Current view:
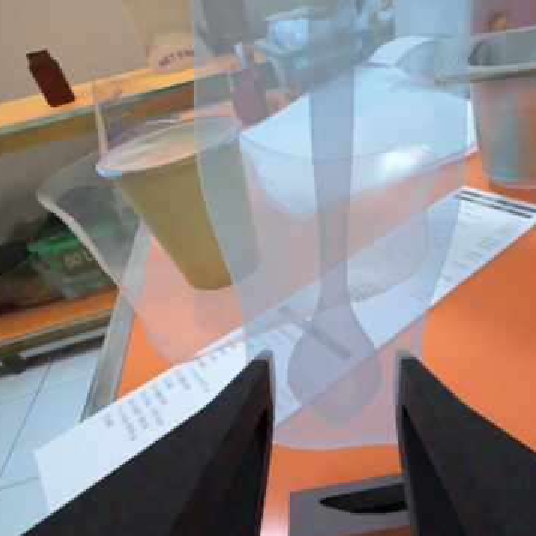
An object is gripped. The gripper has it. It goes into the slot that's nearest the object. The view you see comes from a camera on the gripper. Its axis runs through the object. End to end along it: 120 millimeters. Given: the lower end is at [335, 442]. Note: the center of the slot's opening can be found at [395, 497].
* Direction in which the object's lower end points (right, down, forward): [0.00, 0.83, 0.56]
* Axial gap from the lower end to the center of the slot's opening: 30 mm
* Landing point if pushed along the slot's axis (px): [352, 495]
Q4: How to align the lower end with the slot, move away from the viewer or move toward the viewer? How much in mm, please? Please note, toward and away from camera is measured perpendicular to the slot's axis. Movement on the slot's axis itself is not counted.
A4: Toward, 5 mm
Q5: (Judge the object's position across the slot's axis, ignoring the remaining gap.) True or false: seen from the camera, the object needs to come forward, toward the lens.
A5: True
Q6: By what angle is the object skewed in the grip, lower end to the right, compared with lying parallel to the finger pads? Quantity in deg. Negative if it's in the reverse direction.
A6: 0
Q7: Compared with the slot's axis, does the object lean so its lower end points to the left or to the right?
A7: Left
